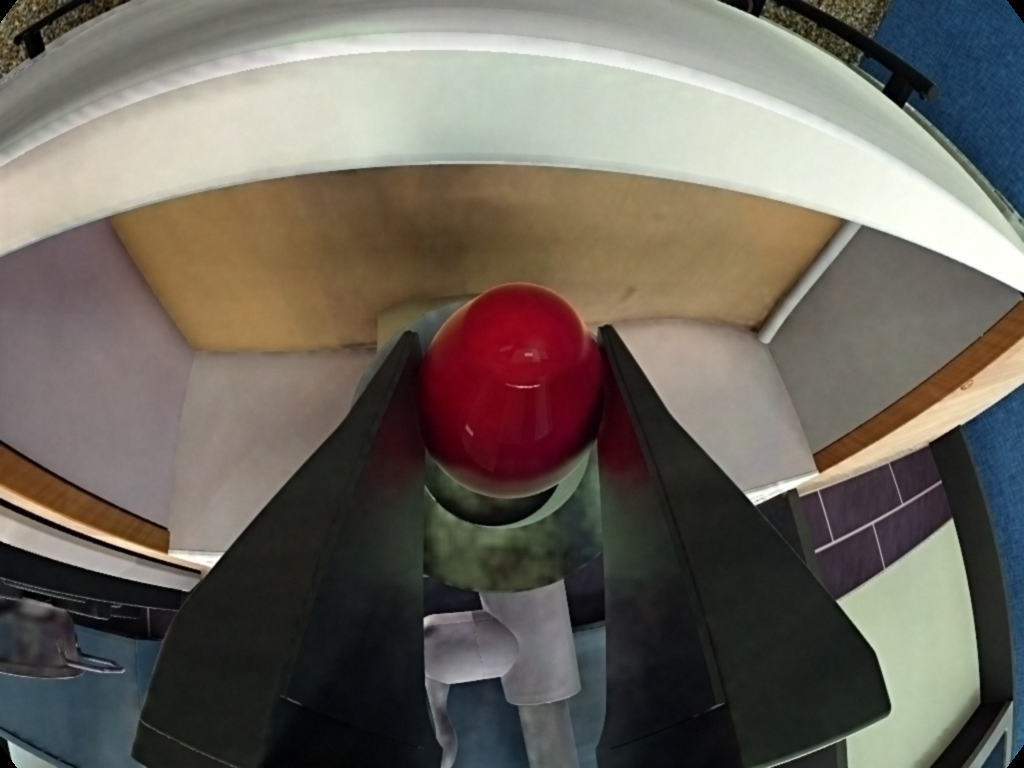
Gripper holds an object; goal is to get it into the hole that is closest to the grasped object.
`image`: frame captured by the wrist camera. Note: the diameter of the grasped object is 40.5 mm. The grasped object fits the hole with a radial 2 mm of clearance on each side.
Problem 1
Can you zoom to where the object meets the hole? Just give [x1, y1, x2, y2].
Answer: [320, 240, 700, 620]
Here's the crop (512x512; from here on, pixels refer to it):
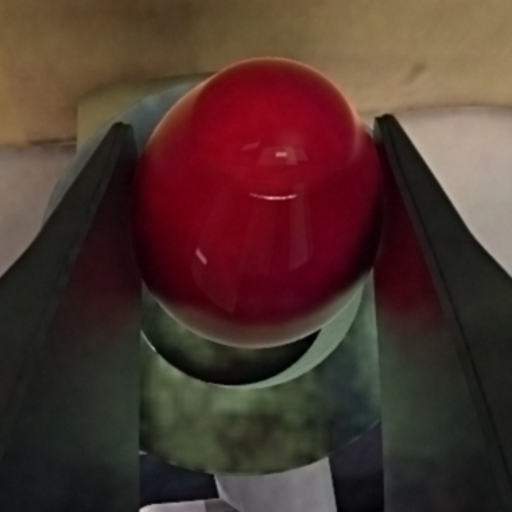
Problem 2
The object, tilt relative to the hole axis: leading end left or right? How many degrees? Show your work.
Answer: Leading end at [251, 234]
30 mm back along its center line: [268, 153]
If it were straight, that would be at [281, 176]
The difference has a component of 12.4 px left
At about 7.98 px/mm, that's 12.4 / 7.98 = 1.6 mm
Its back end leans asin(1.6 / 30) = 3° that way, so its leading end points right
So: 3 deg right
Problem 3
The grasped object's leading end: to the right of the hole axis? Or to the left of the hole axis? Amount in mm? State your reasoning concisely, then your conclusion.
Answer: Leading end at [251, 234], hole at [245, 263]
Gap along the axis ≈ 4.9 mm
Pushed straight in, it lands at [248, 240]
Its miss has a component of 3.5 px right
Scale that way ≈ 5.55 px/mm
Offset = 3.5 / 5.55 = 0.6 mm
So: 0.6 mm right
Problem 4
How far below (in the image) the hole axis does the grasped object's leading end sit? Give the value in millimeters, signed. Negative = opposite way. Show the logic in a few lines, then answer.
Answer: Leading end at [251, 234], hole at [245, 263]
Gap along the axis ≈ 4.9 mm
Pushed straight in, it lands at [248, 240]
Its miss has a component of 23.2 px toward the top of the picture
Scale that way ≈ 5.46 px/mm
Offset = 23.2 / 5.46 = 4.2 mm
So: -4.2
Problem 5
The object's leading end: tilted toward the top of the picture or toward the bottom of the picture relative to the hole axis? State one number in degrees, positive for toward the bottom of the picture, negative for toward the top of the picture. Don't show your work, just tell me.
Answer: 6
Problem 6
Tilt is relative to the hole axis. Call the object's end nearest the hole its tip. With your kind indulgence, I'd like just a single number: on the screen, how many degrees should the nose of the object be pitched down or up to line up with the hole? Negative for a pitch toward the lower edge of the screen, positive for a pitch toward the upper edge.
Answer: +6°
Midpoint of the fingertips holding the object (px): [256, 148]
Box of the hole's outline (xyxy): [120, 149, 364, 387]
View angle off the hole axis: 12 deg
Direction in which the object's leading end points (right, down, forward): [-0.08, 0.40, 0.91]
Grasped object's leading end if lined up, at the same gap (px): [248, 258]
